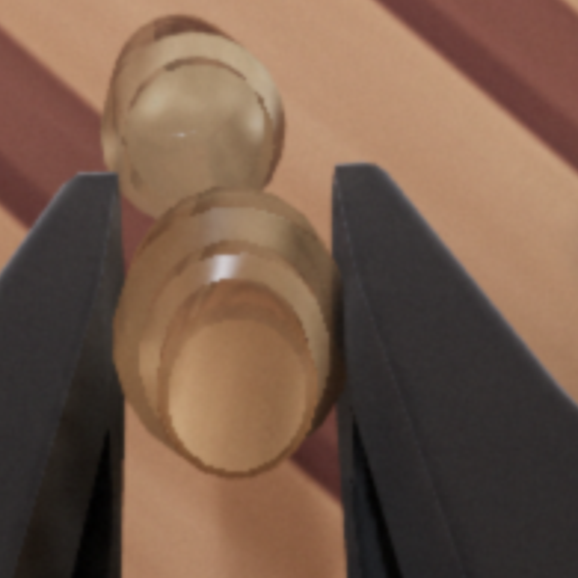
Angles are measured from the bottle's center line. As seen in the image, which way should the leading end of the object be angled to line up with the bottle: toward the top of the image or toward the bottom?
top
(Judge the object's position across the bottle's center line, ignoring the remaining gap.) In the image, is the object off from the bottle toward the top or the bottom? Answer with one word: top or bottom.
bottom
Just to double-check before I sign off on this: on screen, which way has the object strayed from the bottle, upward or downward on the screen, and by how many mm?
Downward, 9 mm
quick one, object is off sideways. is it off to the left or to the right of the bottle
to the right
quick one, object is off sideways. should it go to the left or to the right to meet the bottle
to the left
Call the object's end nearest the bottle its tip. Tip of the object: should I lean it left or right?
Left.
